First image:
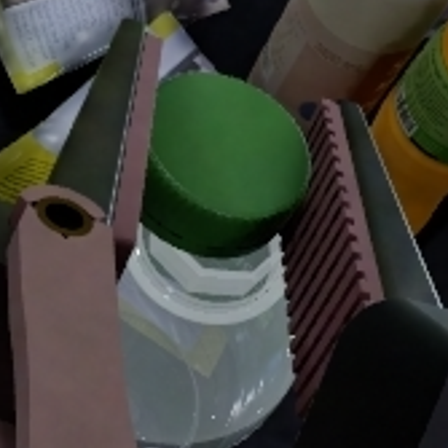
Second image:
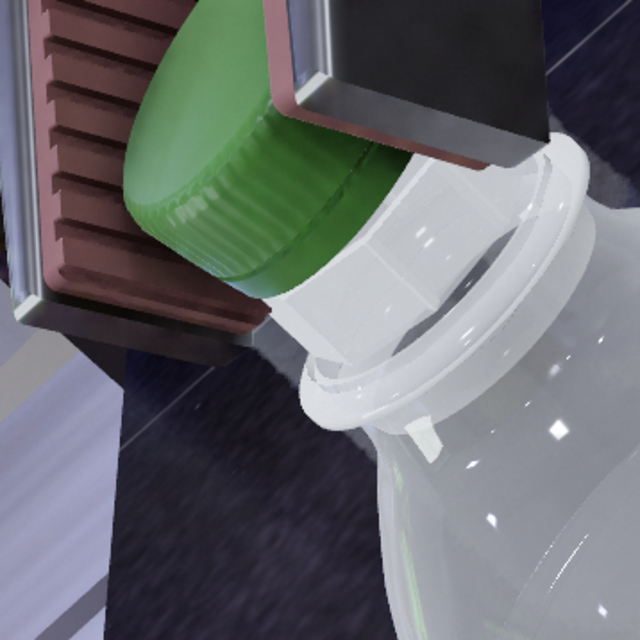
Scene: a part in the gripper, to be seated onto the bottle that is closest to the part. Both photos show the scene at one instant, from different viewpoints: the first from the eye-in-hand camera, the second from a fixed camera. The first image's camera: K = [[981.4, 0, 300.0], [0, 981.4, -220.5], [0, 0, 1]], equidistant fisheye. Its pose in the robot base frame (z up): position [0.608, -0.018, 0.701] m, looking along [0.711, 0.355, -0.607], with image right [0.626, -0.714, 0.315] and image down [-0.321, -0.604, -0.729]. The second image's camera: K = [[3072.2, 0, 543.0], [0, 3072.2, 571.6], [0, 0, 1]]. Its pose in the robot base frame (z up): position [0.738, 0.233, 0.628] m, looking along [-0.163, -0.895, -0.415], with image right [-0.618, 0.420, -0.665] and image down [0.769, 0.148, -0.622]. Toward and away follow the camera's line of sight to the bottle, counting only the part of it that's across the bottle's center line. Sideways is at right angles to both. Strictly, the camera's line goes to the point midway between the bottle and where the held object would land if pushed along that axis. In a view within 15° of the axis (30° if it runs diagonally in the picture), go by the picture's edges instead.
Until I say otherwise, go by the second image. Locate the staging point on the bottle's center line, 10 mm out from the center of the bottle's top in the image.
(264, 106)
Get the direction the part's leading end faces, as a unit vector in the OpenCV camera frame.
[0.76, 0.45, 0.47]
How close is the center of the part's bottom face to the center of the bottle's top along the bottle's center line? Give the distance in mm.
5.3 mm
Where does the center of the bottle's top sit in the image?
(351, 191)
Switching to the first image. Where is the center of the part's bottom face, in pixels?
(202, 181)
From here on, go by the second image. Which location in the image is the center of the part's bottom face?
(344, 136)
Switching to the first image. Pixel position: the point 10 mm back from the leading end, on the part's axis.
(225, 146)
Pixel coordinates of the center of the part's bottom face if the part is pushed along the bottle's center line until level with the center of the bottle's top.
(194, 194)
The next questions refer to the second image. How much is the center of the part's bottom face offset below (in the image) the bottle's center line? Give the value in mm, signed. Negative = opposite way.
-2.7
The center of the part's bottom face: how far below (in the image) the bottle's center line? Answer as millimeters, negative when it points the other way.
-2.7
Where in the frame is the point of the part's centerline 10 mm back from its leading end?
(240, 68)
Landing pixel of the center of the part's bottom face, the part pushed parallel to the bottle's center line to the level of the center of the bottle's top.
(391, 182)
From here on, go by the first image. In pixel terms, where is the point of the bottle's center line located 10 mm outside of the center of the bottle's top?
(243, 191)
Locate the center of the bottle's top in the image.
(226, 216)
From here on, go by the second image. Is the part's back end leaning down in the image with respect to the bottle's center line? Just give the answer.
Yes
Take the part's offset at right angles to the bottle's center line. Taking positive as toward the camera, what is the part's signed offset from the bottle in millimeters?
+5.7 mm
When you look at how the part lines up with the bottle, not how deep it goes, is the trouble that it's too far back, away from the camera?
No
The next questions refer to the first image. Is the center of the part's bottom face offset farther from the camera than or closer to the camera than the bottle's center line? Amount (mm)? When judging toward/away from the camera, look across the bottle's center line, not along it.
0.4 mm farther
